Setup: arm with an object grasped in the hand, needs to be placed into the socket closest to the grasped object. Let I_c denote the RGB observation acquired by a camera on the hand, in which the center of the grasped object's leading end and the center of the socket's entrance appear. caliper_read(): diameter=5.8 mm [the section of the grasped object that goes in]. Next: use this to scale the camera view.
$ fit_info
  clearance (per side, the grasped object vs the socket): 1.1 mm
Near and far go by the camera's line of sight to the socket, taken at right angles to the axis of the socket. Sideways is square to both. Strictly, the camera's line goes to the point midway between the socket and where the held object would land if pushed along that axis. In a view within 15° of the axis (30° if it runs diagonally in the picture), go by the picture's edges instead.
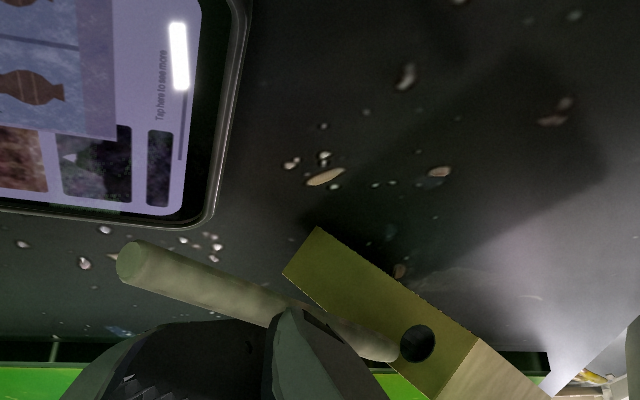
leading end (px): (394, 353)
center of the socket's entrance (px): (417, 343)
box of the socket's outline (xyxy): [401, 326, 433, 361]
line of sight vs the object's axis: 30°
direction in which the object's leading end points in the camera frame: [0.57, 0.35, 0.75]
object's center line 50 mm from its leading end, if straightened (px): (241, 253)
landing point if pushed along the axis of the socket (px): (407, 361)
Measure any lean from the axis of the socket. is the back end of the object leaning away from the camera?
no
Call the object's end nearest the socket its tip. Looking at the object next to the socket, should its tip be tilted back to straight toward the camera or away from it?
Its tip should be tilted back toward the camera.
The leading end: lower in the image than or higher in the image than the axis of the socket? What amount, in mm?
lower, 4.4 mm
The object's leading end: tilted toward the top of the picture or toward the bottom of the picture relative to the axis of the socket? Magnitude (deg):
up, 7°
